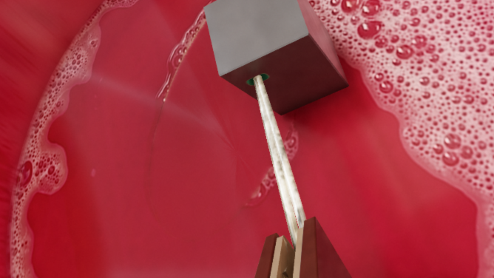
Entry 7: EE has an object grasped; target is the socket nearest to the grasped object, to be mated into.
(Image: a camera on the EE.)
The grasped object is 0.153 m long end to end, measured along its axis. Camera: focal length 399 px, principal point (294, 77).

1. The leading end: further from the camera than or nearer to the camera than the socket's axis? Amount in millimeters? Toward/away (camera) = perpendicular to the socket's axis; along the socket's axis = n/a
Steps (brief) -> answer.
Leading end at (257, 76), socket at (257, 79)
Gap along the axis ≈ 2.1 mm
Pushed straight in, it lands at (255, 71)
Its miss has a component of 7.9 px nearer to the camera
Scale that way ≈ 1.24 px/mm
Offset = 7.9 / 1.24 = 6.4 mm
Answer: Nearer, 6.4 mm

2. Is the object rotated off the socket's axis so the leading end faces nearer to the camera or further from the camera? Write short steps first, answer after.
Leading end at (257, 76)
50 mm back along its center line: (293, 208)
If it were straight, that would be at (294, 213)
The difference has a component of 3.5 px nearer to the camera
At about 0.51 px/mm, that's 3.5 / 0.51 = 6.9 mm
Its rear end leans asin(6.9 / 50) = 8° that way, so its leading end points further from the camera
Answer: Further

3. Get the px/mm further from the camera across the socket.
1.2

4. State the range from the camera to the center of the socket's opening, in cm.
15.4 cm

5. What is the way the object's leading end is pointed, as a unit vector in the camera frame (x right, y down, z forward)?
[-0.27, -0.78, 0.56]
